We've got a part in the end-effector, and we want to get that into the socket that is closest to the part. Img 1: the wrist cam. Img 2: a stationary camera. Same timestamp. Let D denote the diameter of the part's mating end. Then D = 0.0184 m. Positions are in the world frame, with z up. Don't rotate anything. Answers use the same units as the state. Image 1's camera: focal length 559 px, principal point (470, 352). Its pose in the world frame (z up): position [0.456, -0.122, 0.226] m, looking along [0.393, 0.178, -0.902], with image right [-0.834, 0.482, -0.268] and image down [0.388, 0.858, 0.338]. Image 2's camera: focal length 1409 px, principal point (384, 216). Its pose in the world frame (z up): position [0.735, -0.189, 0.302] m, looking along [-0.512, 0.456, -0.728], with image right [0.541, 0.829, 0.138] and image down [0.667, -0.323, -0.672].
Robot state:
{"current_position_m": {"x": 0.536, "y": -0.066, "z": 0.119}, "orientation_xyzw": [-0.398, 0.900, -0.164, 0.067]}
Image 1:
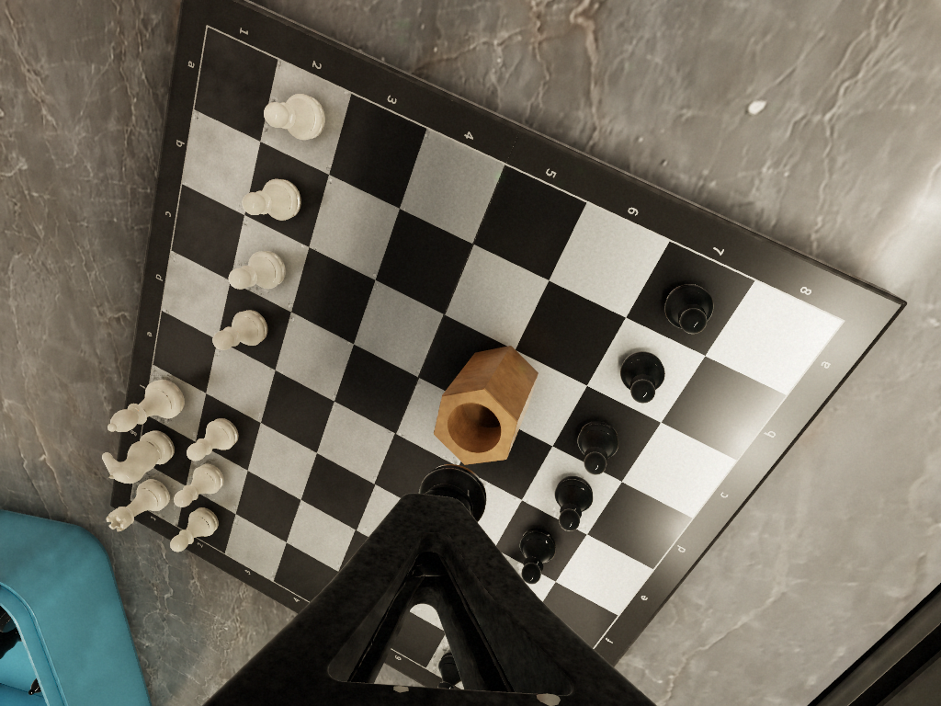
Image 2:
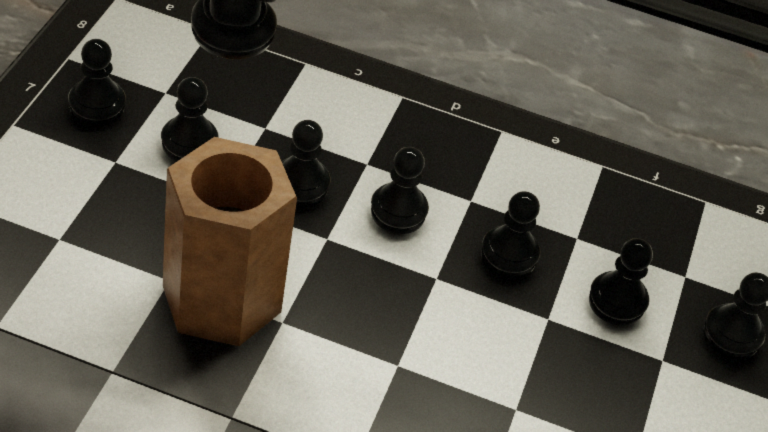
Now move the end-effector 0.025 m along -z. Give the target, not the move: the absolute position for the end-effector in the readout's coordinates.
{"x": 0.536, "y": -0.066, "z": 0.094}
